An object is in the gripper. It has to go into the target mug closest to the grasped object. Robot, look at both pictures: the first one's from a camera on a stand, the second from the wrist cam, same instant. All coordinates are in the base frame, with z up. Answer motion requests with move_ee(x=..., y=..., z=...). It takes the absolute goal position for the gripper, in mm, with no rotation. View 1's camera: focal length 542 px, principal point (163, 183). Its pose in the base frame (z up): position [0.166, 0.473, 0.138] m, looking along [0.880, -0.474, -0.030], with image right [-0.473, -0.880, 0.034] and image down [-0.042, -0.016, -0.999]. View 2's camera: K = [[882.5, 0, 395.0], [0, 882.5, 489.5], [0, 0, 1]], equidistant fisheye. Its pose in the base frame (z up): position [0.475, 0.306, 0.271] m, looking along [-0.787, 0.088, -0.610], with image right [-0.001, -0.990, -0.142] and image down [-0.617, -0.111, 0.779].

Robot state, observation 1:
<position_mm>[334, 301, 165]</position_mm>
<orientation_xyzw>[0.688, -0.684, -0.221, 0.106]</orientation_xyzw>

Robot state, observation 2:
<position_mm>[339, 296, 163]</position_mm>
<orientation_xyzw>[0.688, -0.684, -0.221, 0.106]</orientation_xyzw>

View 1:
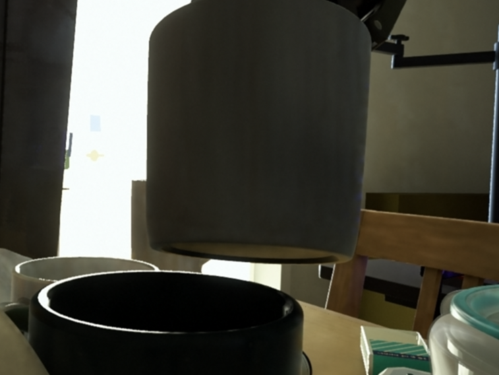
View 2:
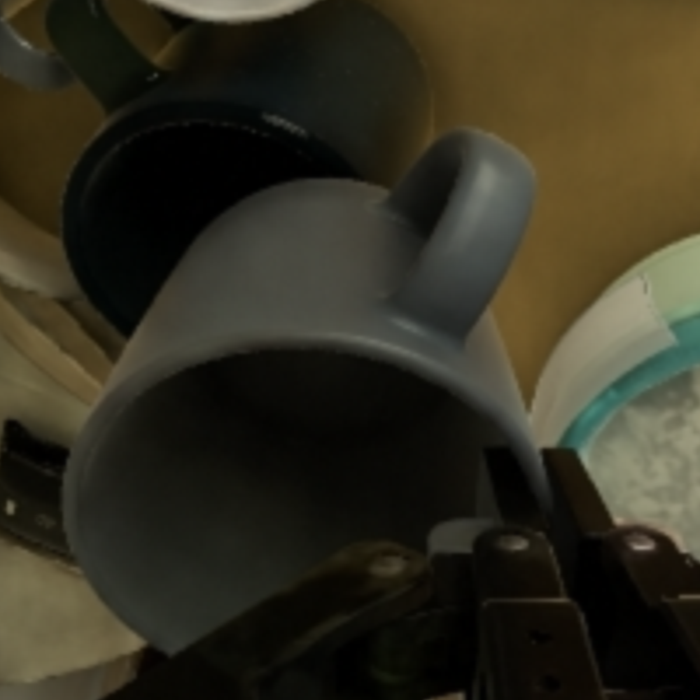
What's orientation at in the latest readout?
[0.688, -0.684, -0.221, 0.106]
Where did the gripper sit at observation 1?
[334, 301, 165]
